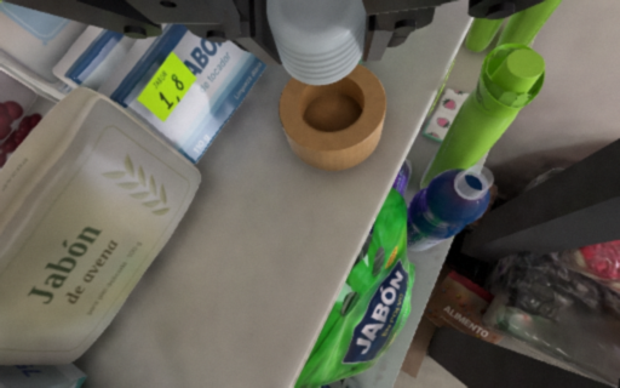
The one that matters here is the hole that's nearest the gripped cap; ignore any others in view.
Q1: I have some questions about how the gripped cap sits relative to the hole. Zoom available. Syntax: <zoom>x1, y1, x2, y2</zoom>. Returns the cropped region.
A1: <zoom>170, 0, 420, 250</zoom>
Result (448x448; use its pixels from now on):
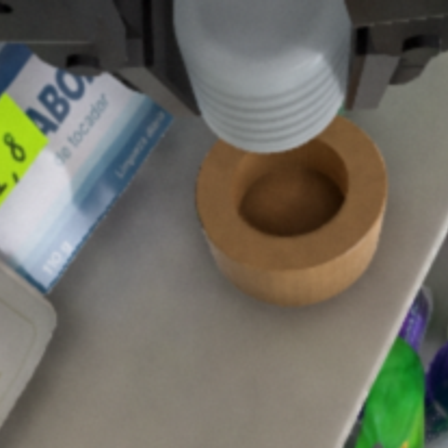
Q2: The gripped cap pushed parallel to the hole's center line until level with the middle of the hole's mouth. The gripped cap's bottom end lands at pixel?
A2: [283, 189]
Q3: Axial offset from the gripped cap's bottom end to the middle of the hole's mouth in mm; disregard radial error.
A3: 36.7 mm
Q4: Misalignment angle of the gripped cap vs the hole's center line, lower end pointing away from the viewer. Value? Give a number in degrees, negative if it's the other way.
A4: 12
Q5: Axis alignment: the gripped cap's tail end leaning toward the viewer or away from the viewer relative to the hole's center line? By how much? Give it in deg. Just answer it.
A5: toward, 12°
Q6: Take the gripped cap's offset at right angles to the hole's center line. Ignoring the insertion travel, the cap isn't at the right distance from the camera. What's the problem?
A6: It's too close to the camera.
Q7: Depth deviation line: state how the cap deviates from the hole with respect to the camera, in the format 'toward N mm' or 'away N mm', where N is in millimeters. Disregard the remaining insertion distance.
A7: toward 1.2 mm
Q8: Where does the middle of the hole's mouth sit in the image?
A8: [288, 184]
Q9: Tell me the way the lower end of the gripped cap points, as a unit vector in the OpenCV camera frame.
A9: [0.13, 0.11, 0.99]
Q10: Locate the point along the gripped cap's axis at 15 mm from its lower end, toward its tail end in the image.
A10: [262, 27]
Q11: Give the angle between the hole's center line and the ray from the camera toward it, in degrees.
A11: 35°
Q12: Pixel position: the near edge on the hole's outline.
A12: [294, 236]
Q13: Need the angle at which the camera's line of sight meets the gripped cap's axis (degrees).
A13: 33°
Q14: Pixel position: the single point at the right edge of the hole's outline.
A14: [348, 176]
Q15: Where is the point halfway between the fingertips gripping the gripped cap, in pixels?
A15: [271, 51]
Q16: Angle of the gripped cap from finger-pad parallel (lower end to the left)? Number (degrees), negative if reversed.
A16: 0
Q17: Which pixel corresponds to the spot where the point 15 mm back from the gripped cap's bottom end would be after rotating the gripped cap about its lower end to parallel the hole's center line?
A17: [263, 12]
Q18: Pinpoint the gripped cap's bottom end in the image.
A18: [270, 80]
